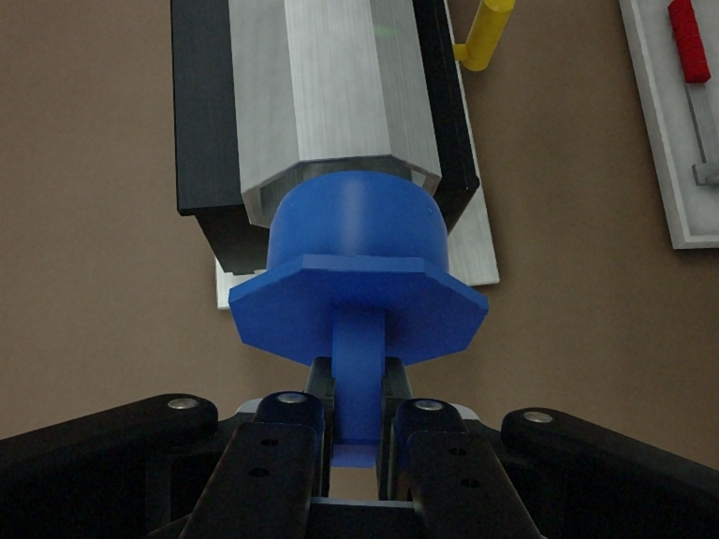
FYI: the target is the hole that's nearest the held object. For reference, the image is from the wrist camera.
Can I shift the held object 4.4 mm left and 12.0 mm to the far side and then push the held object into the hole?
Not yet. Tilt the held object's back end 7° right and 12° to the far side, pivoting on its leading end. Then make that move, and push it straight in.

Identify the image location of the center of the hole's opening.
(341, 202)

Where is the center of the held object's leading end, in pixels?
(358, 219)

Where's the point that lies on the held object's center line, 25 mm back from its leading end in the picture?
(357, 300)

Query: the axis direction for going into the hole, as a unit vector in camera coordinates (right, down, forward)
[-0.12, -0.95, 0.28]

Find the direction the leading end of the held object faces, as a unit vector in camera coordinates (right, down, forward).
[0.01, -0.88, 0.47]

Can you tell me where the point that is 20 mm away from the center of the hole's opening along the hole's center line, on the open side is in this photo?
(348, 264)

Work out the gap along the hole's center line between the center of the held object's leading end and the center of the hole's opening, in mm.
11.0

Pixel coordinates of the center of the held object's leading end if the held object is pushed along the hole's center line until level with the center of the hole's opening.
(354, 184)

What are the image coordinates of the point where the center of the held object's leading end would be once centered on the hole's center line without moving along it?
(345, 235)

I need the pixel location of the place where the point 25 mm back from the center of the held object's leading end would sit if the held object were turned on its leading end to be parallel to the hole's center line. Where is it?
(369, 305)

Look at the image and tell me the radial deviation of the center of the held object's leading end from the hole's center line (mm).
12.8
